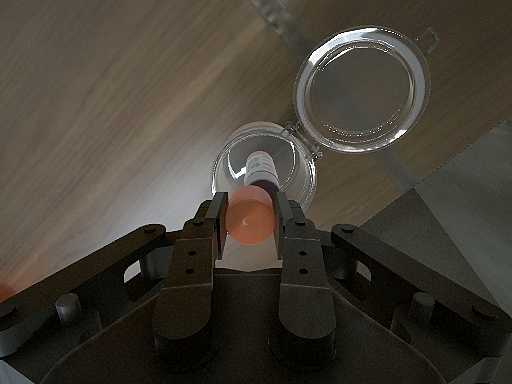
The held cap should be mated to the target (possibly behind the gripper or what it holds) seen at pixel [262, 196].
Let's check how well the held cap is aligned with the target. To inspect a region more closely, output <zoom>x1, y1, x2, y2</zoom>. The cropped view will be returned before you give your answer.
<zoom>190, 140, 310, 260</zoom>
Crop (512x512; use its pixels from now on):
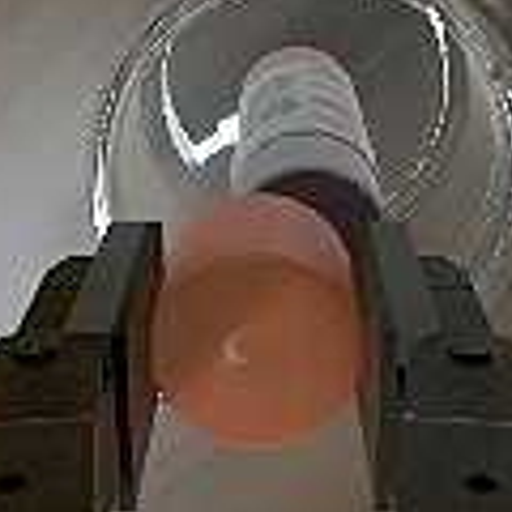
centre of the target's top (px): [309, 242]
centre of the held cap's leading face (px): [258, 283]
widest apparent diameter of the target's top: 163 px
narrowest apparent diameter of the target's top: 152 px
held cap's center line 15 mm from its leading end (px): [257, 325]
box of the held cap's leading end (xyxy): [165, 193, 352, 367]
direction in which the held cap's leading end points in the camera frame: [-0.01, -0.32, 0.95]
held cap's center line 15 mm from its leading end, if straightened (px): [257, 325]
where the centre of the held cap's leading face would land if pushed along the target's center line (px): [259, 255]

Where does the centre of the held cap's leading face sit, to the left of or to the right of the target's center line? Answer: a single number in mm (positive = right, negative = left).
-7.8

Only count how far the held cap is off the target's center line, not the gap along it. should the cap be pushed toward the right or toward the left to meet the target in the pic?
toward the right

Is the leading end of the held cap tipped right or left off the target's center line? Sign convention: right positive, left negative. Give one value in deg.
0
